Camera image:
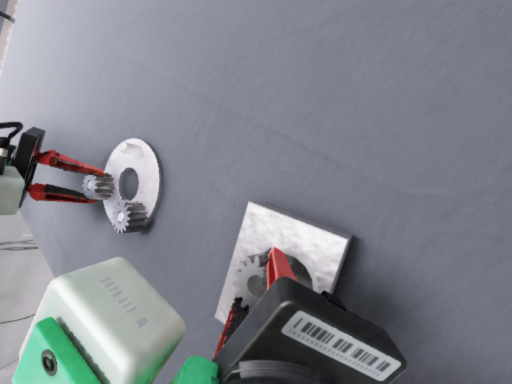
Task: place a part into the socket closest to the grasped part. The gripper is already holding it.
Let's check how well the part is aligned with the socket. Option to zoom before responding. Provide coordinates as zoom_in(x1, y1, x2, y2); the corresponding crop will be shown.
zoom_in(230, 220, 360, 350)
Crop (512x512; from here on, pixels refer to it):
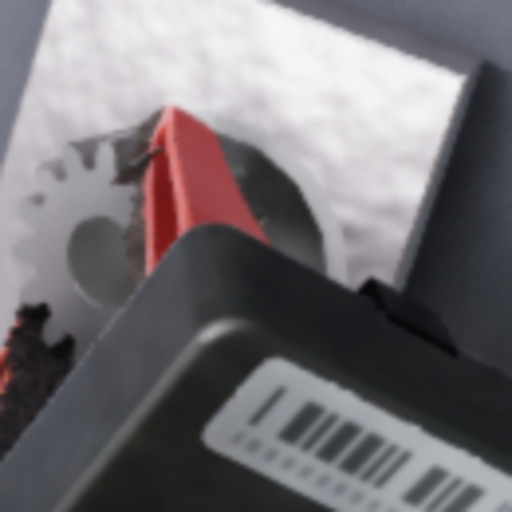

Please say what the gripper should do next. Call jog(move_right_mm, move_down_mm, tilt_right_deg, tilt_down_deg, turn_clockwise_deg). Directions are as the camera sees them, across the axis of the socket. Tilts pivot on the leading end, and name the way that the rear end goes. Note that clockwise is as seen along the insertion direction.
jog(6.6, 4.5, 5, 2, 0)
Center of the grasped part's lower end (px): [171, 228]
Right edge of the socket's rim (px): [328, 273]
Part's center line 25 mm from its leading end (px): [103, 261]
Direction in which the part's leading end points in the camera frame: [0.55, 0.08, 0.83]
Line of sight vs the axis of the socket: 28°
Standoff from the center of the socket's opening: 0.3 cm
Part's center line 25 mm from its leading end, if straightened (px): [115, 269]
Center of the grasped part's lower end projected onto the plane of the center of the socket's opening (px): [177, 223]
